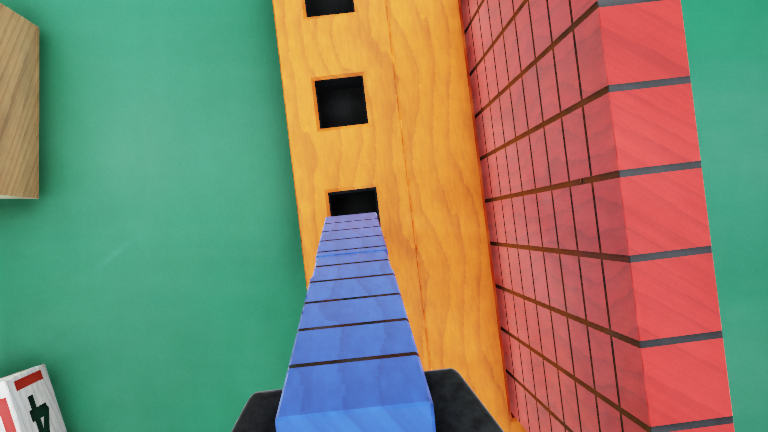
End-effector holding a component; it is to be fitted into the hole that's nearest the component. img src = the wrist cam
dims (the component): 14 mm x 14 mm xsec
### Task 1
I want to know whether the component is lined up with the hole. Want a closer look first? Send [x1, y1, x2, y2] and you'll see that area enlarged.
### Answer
[250, 120, 430, 300]
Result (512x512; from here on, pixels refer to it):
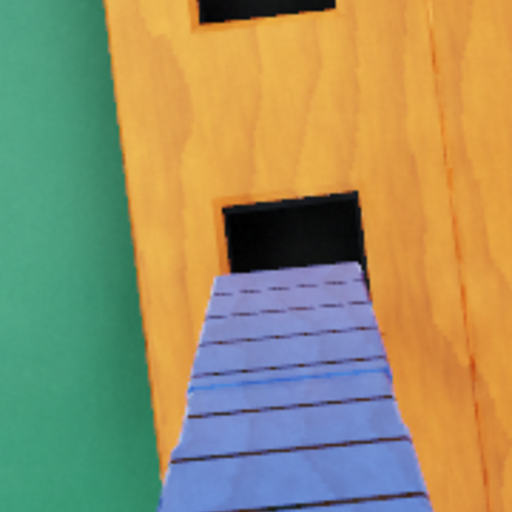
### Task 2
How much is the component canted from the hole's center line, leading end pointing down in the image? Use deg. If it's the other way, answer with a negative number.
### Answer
-8
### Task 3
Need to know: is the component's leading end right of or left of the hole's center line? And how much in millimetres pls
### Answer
Left, 0.4 mm
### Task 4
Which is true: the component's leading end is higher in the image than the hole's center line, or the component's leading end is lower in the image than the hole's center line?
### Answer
Lower
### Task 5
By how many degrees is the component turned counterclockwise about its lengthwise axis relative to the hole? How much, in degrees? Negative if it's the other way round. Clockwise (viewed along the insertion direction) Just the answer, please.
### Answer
-1
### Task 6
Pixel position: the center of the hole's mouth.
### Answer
(298, 266)
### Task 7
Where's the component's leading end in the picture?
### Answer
(294, 340)
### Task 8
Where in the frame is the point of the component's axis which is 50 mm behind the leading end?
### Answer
(297, 447)
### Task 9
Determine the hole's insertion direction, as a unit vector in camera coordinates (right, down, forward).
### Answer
[-0.04, 0.02, 1.00]
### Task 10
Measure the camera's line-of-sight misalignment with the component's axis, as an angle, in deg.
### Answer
9°
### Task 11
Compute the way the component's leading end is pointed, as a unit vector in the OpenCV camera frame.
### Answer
[-0.05, -0.12, 0.99]
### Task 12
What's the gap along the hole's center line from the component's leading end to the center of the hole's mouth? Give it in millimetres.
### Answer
Unclear when looking along the axis: roughly 26 to 50 mm. A look from the side would help.
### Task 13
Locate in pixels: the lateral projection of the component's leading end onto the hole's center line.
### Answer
(298, 260)
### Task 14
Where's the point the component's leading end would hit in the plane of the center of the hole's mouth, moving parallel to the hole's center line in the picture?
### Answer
(294, 335)
